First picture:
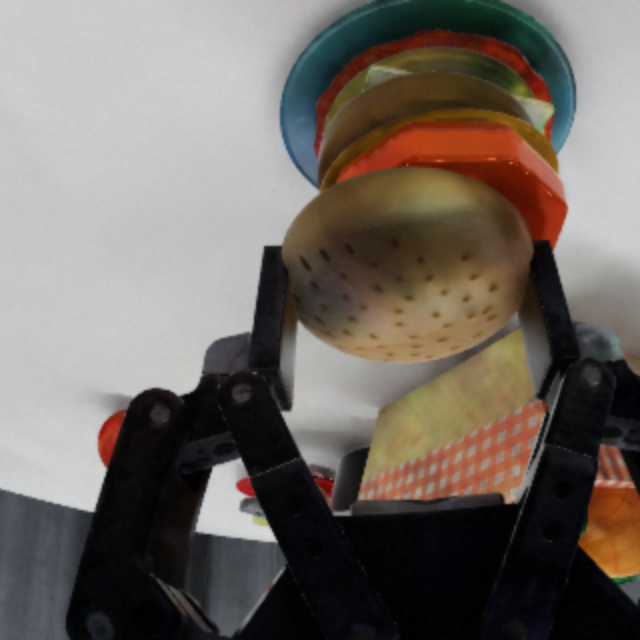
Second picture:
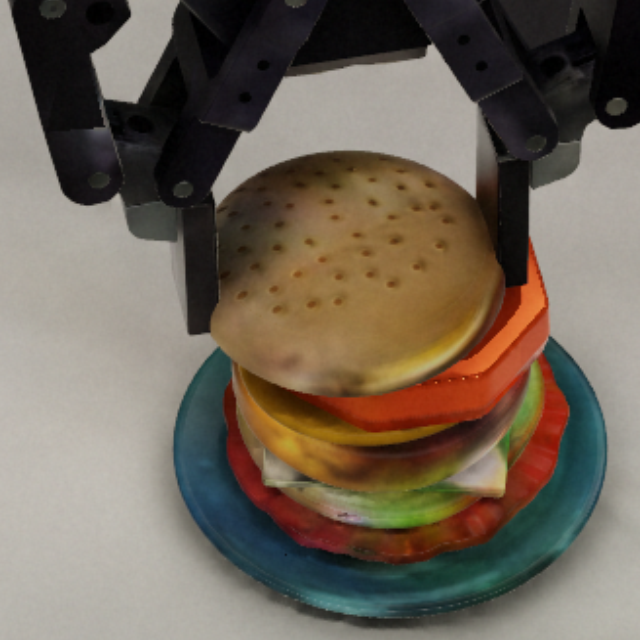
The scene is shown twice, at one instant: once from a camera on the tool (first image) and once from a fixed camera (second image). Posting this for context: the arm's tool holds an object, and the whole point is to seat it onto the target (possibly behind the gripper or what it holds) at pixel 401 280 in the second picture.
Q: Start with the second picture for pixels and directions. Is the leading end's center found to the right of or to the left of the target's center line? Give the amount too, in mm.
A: 11 mm left
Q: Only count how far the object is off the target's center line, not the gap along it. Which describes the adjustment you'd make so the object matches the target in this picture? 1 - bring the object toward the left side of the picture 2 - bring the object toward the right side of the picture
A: 2
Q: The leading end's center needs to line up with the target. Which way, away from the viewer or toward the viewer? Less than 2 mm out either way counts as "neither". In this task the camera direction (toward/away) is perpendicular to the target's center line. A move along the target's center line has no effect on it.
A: away
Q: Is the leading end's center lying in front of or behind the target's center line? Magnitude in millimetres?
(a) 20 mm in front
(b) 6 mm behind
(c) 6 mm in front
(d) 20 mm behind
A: c
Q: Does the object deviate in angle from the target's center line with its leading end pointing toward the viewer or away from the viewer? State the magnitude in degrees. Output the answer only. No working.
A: 4° toward
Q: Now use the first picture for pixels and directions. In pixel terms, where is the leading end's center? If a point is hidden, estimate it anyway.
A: (405, 259)
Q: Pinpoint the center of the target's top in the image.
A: (451, 241)
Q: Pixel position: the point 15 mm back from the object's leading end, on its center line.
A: (408, 303)
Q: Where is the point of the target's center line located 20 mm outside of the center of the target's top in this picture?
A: (459, 302)
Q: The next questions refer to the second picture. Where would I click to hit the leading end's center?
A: (348, 291)
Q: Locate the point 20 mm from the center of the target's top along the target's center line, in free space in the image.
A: (402, 216)
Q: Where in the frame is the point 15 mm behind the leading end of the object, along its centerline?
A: (347, 240)
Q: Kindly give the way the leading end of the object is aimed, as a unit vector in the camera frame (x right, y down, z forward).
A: [0.02, 0.74, 0.67]
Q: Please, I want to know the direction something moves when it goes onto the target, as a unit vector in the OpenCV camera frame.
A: [0.00, 0.69, 0.72]
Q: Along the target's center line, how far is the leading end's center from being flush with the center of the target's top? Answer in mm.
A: 3 mm
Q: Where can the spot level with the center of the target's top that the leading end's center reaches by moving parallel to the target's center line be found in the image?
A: (348, 300)
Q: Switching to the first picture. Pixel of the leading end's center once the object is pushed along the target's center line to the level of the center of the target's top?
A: (404, 250)
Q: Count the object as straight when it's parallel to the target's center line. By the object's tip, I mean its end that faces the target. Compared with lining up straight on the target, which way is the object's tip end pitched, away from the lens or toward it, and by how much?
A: Away from the lens, 4°
